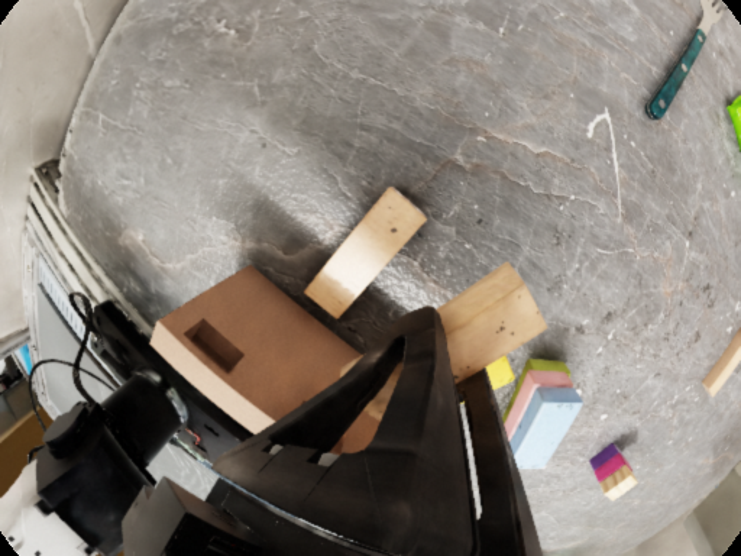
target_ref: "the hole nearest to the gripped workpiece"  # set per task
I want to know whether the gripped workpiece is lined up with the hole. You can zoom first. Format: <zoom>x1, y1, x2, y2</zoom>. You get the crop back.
<zoom>240, 140, 610, 510</zoom>
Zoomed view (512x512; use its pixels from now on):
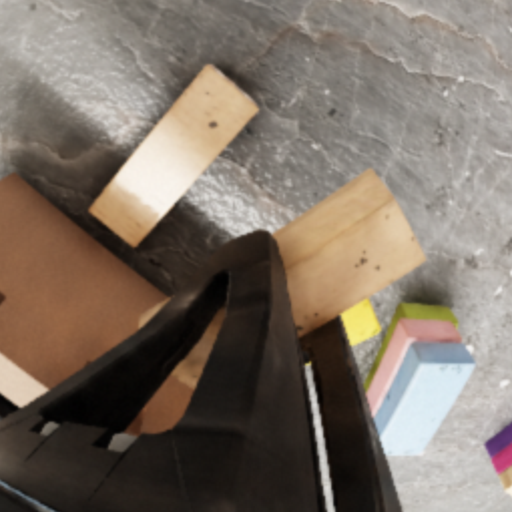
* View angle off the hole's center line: 45 deg
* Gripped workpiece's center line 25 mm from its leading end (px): (237, 316)
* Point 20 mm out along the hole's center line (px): (148, 368)
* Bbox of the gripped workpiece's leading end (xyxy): [136, 314, 193, 390]

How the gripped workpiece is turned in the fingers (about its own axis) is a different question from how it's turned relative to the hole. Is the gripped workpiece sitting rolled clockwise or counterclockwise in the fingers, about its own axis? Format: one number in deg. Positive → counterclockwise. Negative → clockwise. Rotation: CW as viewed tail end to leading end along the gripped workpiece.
7

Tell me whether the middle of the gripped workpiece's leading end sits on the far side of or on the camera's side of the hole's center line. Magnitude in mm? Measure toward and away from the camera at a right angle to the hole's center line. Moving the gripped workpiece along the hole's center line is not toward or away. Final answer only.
1.6 mm to the far side

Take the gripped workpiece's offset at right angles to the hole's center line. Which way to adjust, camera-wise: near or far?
Near.
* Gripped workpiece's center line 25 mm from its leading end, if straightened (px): (224, 302)
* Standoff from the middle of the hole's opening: 27.5 mm

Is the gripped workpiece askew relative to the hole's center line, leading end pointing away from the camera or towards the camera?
Towards

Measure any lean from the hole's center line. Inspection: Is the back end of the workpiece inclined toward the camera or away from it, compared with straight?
The back end is inclined 3° away from the camera.
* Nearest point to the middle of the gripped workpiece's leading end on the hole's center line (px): (163, 355)

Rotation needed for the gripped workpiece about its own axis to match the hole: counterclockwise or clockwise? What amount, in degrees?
16 deg clockwise

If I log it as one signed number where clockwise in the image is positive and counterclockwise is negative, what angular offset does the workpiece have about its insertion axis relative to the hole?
-16°
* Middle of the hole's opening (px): (112, 397)
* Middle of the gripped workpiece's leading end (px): (166, 353)
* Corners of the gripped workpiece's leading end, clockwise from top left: (138, 314), (191, 352), (193, 390), (136, 354)
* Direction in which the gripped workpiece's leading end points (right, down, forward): [-0.77, 0.56, 0.32]
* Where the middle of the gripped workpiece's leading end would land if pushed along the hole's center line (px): (115, 396)

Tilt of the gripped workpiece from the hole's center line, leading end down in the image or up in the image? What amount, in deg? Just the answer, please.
12 deg up
